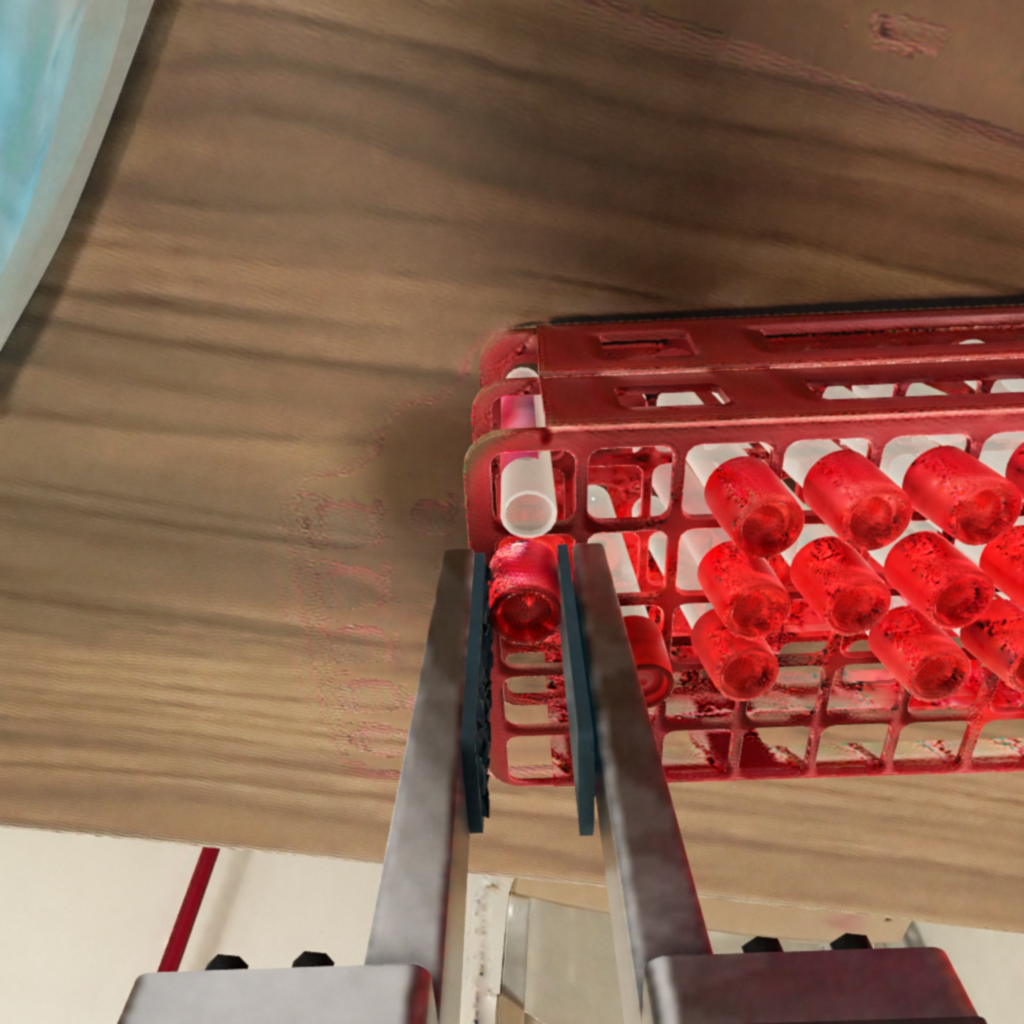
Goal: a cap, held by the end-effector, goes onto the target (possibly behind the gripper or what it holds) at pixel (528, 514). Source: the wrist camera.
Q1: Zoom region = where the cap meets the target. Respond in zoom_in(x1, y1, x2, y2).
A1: zoom_in(370, 440, 620, 690)
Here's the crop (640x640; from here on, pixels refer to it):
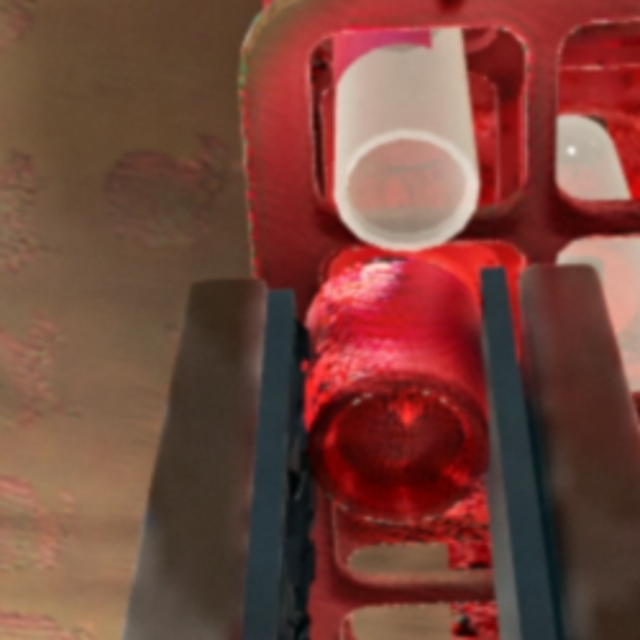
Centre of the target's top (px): (406, 191)
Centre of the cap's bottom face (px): (395, 331)
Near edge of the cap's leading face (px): (392, 253)
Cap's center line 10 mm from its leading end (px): (397, 402)
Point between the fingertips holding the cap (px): (397, 381)
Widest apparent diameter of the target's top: 147 px
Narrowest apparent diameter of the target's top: 125 px
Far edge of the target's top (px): (408, 253)
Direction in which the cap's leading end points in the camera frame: [-0.01, -0.48, 0.88]
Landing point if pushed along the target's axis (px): (394, 320)
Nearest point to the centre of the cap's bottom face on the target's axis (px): (407, 202)
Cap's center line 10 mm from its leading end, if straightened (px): (397, 406)

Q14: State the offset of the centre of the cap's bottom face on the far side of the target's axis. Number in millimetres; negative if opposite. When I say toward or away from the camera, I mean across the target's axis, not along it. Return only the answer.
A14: 12.1

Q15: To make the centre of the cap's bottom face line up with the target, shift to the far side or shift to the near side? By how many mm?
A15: Near side, 12.1 mm

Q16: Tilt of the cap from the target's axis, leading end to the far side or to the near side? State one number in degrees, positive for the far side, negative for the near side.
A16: 2

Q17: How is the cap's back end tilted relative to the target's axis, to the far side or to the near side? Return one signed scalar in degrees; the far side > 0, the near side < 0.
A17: -2
